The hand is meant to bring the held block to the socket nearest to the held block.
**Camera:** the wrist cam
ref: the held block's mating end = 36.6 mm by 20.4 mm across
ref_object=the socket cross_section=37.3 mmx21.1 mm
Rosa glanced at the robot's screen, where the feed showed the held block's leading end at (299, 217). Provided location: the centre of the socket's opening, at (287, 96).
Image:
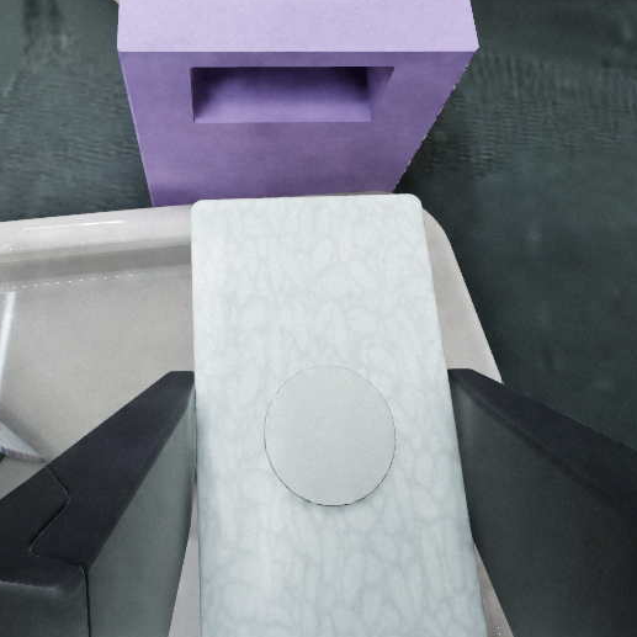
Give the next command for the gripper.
Shift the held block 0.6 mm to the left and 6.4 mm further from the camera. Then slide it straight in.

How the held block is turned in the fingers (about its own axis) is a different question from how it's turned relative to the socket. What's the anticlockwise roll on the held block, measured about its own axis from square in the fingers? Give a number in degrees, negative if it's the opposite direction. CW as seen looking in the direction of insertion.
-3.6

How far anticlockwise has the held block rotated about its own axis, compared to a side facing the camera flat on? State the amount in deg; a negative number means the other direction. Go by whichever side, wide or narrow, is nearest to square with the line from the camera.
-9.0
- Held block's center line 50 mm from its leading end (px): (326, 549)
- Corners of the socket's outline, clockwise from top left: (189, 67), (395, 66), (371, 121), (193, 122)
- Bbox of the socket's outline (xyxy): [189, 66, 395, 122]
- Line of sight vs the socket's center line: 59.9°
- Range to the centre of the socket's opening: 13.8 cm
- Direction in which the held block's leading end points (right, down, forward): [-0.05, -0.92, 0.40]
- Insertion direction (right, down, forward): [-0.04, -0.91, 0.41]
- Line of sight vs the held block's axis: 70.4°
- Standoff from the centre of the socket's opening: 27.4 mm
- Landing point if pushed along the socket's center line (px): (289, 79)
